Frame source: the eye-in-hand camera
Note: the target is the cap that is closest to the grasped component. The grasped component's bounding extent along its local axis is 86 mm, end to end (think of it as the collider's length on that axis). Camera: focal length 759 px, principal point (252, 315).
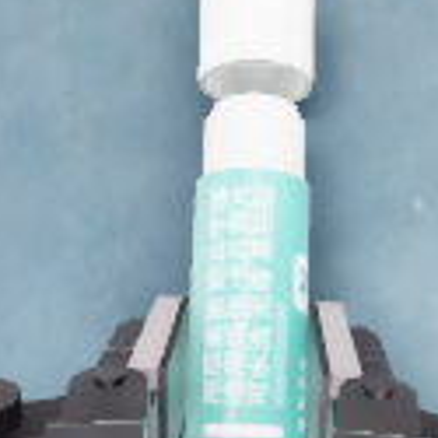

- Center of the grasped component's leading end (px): (255, 113)
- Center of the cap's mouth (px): (255, 86)
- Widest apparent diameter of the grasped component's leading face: 86 px
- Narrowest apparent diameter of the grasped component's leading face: 38 px
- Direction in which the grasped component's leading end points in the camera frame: [0.03, -0.98, 0.18]
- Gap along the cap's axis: 7.5 mm
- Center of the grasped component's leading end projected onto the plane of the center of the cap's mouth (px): (256, 80)
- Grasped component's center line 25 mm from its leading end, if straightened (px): (253, 225)
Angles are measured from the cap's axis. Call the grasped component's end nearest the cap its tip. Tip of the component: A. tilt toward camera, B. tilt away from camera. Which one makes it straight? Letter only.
A
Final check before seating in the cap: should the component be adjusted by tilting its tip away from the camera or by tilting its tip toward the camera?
It should be adjusted by tilting its tip 2° toward the camera.
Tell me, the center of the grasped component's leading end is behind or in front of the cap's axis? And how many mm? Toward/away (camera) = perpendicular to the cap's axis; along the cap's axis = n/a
2.8 mm in front
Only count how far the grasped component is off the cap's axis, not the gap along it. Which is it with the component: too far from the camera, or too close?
Too close to the camera, 2.8 mm.
